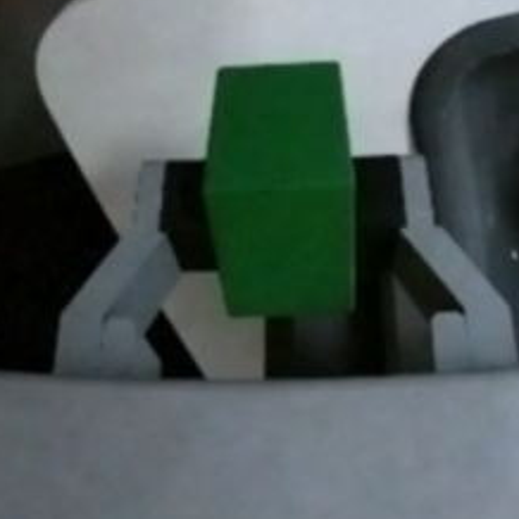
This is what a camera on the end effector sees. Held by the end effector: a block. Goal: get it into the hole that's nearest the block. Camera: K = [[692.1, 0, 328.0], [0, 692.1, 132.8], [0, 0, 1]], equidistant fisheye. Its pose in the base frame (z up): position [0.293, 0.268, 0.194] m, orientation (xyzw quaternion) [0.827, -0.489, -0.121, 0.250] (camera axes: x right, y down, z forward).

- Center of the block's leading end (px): [289, 249]
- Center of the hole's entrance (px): [345, 310]
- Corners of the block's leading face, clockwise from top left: [235, 193], [341, 188], [354, 314], [227, 320]
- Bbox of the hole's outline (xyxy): [294, 245, 400, 378]
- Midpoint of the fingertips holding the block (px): [283, 168]
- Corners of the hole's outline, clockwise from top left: [294, 245], [390, 246], [400, 377], [294, 378]
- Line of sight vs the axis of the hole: 24 degrees
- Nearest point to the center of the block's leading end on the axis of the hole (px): [361, 243]
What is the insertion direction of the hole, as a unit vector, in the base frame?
[-0.84, -0.41, -0.35]
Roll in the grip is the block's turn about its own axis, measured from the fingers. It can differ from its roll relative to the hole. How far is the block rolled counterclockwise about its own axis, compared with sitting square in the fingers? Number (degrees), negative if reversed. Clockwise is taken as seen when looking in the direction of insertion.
1
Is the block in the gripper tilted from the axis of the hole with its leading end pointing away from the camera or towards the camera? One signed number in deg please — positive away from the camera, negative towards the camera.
-13
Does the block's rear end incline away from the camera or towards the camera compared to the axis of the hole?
Away
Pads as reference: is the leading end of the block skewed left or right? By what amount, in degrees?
Right, 1 degree
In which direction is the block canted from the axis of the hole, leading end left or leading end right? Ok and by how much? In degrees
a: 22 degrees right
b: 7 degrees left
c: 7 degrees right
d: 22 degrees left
c
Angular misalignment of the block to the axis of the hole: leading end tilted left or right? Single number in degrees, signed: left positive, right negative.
-7
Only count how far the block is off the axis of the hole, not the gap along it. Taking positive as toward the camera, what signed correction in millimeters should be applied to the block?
-4 mm
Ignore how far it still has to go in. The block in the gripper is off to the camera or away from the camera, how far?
To the camera, 4 mm.
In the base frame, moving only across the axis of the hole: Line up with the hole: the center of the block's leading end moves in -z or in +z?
-z
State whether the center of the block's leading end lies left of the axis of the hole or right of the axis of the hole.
Left
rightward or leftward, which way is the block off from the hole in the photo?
leftward
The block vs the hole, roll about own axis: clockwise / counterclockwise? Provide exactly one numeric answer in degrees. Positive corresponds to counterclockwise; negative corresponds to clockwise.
1
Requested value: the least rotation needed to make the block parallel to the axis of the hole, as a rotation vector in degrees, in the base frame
[8, -11, -5]
